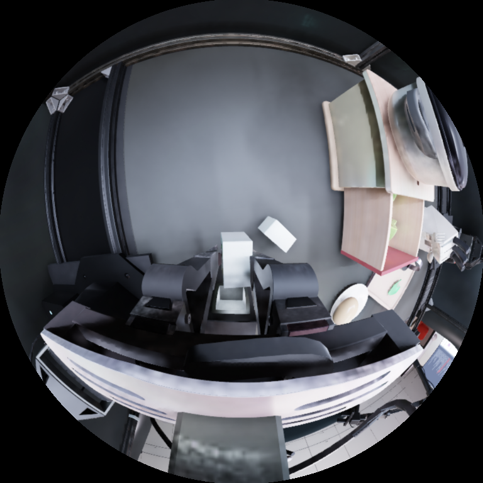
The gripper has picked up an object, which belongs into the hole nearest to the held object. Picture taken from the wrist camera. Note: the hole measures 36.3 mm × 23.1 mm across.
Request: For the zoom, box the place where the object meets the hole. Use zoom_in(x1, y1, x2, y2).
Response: zoom_in(180, 210, 290, 320)
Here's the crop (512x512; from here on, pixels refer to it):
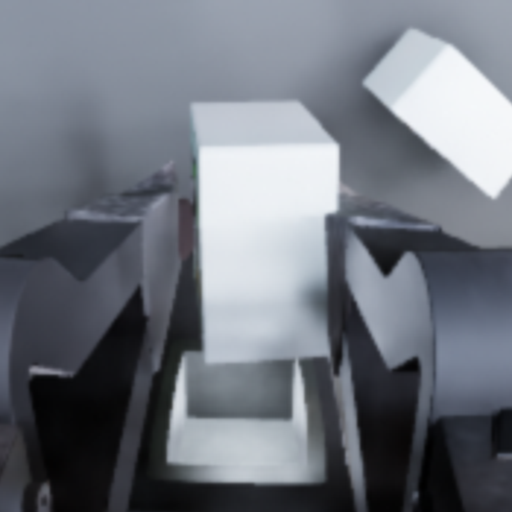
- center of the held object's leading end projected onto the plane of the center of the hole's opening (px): (254, 373)
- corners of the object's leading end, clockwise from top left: (194, 279), (296, 275), (332, 359), (204, 367)
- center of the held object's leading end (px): (255, 316)
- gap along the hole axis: 12.3 mm
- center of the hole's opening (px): (239, 403)
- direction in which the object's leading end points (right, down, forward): [-0.01, 0.97, 0.25]
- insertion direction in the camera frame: [-0.04, 0.97, 0.25]
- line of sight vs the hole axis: 56°
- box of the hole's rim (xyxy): [163, 350, 311, 466]
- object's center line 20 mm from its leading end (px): (255, 212)
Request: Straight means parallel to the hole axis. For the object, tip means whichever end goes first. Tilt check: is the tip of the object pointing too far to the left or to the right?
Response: right
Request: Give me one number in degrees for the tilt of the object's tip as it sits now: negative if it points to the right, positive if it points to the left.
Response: -2°
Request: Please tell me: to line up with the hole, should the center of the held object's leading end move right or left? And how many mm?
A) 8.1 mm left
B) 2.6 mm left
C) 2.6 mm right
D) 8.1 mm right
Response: B
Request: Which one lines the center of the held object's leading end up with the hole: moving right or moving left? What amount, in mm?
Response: left, 2.6 mm
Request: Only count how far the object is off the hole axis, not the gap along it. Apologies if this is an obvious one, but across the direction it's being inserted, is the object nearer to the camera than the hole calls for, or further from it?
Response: further
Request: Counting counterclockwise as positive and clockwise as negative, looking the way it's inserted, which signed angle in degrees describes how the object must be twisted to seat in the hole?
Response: -7°
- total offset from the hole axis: 10.6 mm
